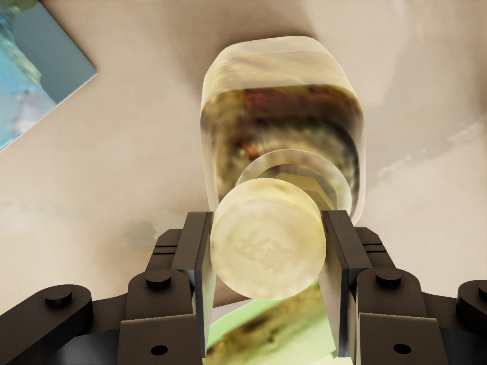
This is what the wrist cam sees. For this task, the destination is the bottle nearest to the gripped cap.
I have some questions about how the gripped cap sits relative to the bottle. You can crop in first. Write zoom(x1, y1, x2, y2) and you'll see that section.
zoom(160, 130, 390, 360)
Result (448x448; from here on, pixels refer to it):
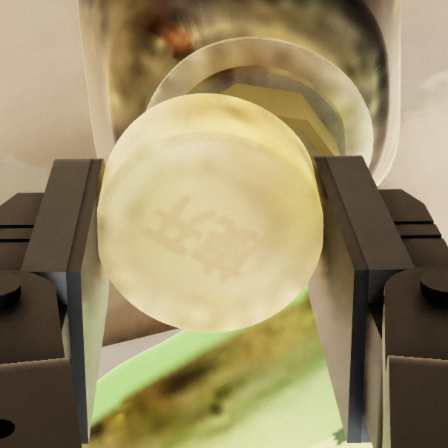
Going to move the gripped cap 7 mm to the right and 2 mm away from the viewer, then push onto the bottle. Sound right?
Not yet. Tilt the gripped cap's tail end 4 degrees away from the viewer, pivoting on its leading end. Then make that move, and slide it straight on.
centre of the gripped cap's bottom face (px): (208, 190)
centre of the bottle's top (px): (258, 189)
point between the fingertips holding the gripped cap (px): (209, 240)
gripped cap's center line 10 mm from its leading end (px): (212, 219)
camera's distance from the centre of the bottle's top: 15.9 cm
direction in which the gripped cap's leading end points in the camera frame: [-0.01, -0.31, 0.95]
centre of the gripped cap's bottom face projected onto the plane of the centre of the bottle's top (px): (208, 183)
